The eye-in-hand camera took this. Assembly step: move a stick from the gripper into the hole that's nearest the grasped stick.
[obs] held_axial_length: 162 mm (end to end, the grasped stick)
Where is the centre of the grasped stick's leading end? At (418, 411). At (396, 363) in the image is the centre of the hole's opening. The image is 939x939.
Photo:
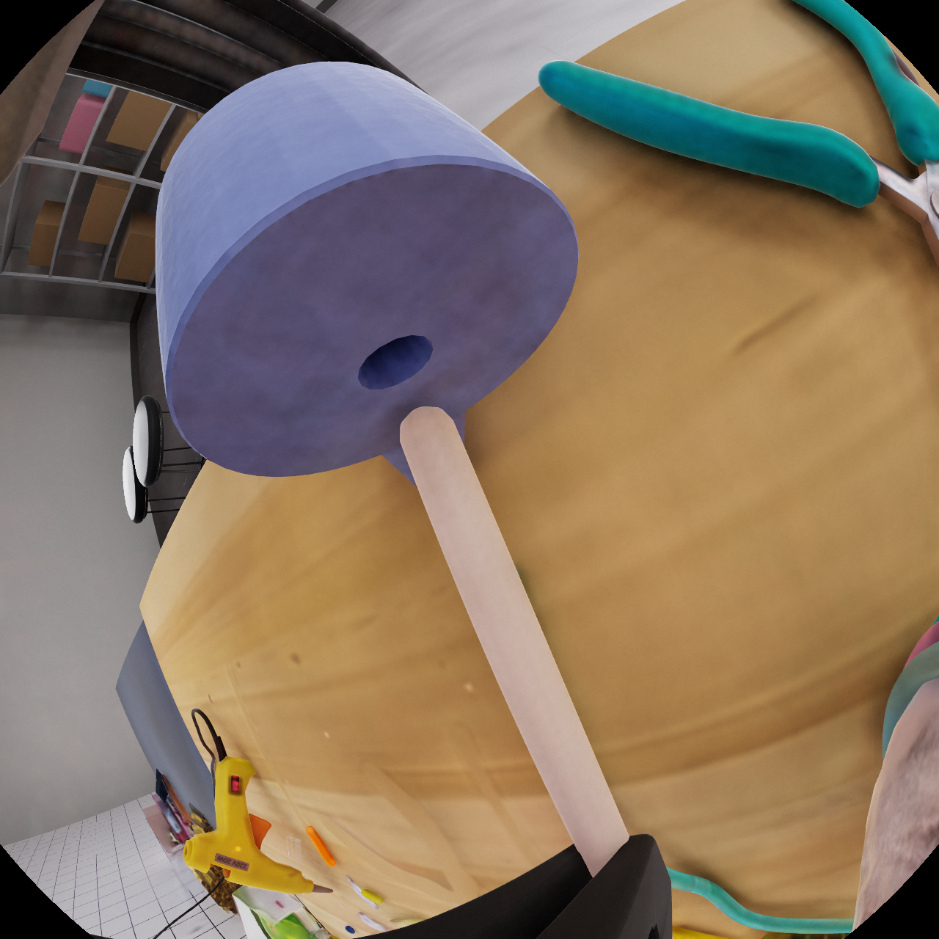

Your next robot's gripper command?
Swing the stick's rear end 6° to the right, pivoting on its leading end. Move the stick 9.2 mm toward the viewer. Then guide it straight in.
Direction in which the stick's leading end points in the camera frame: [-0.39, -0.89, 0.23]
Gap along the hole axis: 2.9 mm
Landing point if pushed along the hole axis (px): (409, 395)
